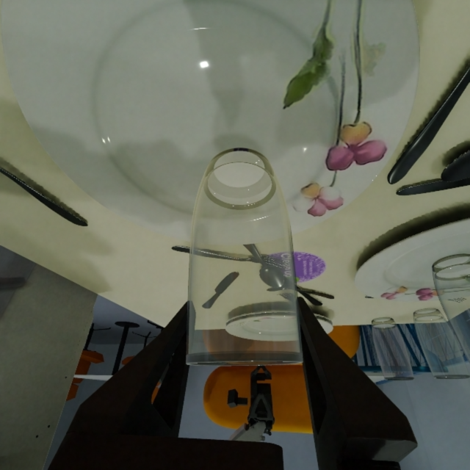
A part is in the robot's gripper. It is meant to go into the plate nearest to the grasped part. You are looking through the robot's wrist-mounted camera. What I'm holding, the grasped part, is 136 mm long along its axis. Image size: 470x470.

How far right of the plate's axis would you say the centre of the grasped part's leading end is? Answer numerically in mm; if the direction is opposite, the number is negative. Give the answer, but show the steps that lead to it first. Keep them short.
Leading end at x=239, y=170, plate at x=216, y=160
Gap along the axis ≈ 9.1 mm
Pushed straight in, it lands at x=239, y=163
Its miss has a component of 23.0 px right
Scale that way ≈ 1.24 px/mm
Offset = 23.0 / 1.24 = 18.5 mm
So: 18.5

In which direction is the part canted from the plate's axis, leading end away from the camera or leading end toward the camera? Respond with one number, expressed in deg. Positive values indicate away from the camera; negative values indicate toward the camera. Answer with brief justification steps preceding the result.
If it were straight, the part would be seen about 42° from end-on
It's seen about 46° from end-on
Its back end leans 46 - 42 = 4° away from the camera, so its leading end points toward the camera
So: -4

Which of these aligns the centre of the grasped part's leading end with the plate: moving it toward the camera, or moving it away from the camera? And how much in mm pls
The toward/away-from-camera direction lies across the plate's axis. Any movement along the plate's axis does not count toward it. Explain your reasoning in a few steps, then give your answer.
Leading end at x=239, y=170, plate at x=216, y=160
Gap along the axis ≈ 9.1 mm
Pushed straight in, it lands at x=239, y=163
Its miss has a component of 0.5 px away from the camera
Scale that way ≈ 0.98 px/mm
Offset = 0.5 / 0.98 = 0.5 mm
So: 0.5 mm toward

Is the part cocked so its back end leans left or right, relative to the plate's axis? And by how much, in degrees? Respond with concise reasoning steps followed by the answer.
Leading end at x=239, y=170
50 mm back along its center line: x=240, y=224
If it were straight, that would be at x=237, y=221
The difference has a component of 3.2 px right
At about 1.45 px/mm, that's 3.2 / 1.45 = 2.2 mm
Its back end leans asin(2.2 / 50) = 3° that way, so its leading end points left
So: 3 degrees right
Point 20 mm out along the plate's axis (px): x=214, y=178
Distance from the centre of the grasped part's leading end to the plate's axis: 18.6 mm
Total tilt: 5 degrees
